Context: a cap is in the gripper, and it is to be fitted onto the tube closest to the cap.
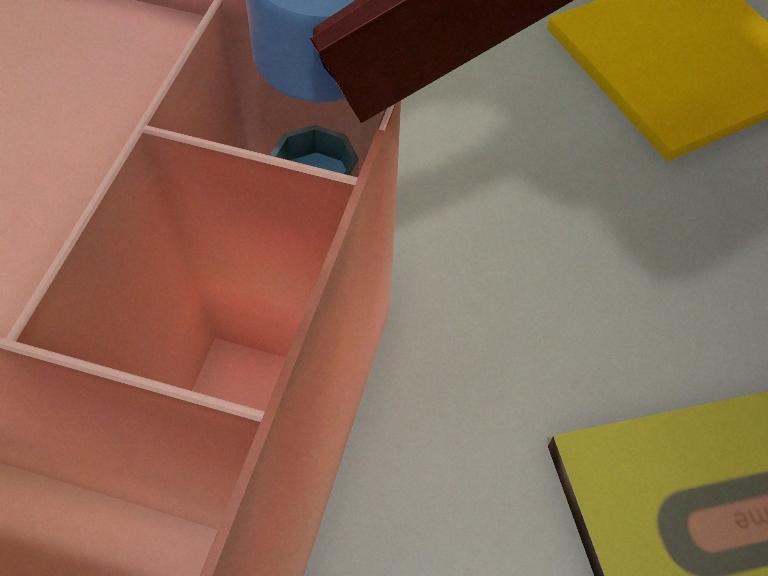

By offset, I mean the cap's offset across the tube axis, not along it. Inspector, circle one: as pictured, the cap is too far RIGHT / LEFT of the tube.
Right
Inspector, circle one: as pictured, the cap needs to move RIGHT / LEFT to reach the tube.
Left
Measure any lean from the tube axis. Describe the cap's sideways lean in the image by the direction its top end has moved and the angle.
Right, 3°
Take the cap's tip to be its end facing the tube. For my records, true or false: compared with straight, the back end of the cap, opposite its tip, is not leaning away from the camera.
False
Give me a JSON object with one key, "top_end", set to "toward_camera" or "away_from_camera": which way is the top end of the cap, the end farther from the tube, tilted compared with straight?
{"top_end": "away_from_camera"}
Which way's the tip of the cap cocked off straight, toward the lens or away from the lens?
Toward
